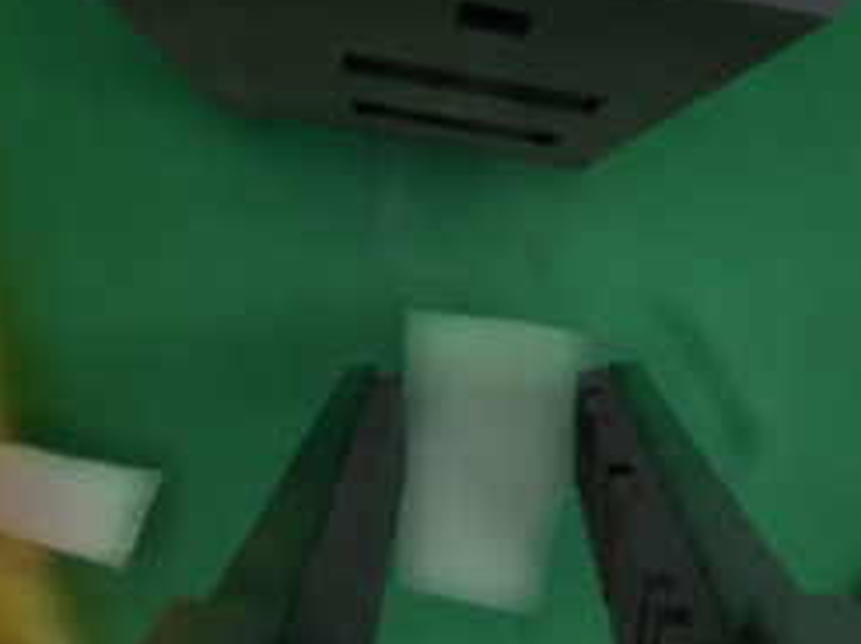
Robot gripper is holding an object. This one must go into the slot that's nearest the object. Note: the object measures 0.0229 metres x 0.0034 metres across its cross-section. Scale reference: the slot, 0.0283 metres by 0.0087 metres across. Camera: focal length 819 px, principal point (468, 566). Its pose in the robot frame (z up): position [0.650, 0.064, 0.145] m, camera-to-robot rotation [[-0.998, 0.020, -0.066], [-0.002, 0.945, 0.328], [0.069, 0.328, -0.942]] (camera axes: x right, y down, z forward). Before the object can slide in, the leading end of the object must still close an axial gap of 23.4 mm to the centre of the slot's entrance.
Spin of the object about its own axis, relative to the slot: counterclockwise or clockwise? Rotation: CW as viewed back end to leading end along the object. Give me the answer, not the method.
Counterclockwise
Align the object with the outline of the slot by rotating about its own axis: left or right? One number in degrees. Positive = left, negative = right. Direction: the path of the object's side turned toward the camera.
-11
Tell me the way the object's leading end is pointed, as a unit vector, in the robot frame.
[-0.14, -0.99, -0.07]
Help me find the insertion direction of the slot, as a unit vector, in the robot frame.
[-0.13, -0.99, 0.00]
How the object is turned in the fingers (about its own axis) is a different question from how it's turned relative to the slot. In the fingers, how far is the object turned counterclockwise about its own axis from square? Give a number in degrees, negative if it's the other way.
5
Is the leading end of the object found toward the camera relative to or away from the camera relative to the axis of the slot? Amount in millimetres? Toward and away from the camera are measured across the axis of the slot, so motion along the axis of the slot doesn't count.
0 mm
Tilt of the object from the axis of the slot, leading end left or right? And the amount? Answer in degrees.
0 degrees
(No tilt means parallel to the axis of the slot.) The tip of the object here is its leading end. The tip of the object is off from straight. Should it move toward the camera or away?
toward
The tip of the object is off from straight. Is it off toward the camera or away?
away
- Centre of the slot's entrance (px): (471, 85)
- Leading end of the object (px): (505, 320)
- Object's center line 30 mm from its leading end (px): (468, 567)
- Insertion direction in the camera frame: [0.14, -0.94, -0.32]
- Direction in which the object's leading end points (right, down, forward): [0.14, -0.96, -0.25]
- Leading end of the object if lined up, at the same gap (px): (443, 311)
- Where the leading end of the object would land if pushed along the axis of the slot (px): (537, 94)
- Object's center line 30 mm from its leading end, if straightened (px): (470, 563)
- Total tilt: 4 degrees
